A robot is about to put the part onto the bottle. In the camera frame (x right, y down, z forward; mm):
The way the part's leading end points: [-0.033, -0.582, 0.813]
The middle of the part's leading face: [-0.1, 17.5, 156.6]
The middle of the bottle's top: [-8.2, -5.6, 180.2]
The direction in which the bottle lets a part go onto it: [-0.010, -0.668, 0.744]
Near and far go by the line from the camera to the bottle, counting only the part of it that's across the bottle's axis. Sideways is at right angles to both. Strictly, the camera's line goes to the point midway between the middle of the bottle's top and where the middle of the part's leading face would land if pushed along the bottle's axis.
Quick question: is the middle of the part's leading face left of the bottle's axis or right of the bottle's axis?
Right
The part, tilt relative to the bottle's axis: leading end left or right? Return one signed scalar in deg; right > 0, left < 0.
-1.2
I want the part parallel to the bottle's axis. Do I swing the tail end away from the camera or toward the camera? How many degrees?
6.3° away
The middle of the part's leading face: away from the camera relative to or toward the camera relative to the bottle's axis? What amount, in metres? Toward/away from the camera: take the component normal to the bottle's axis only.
0.001 m away
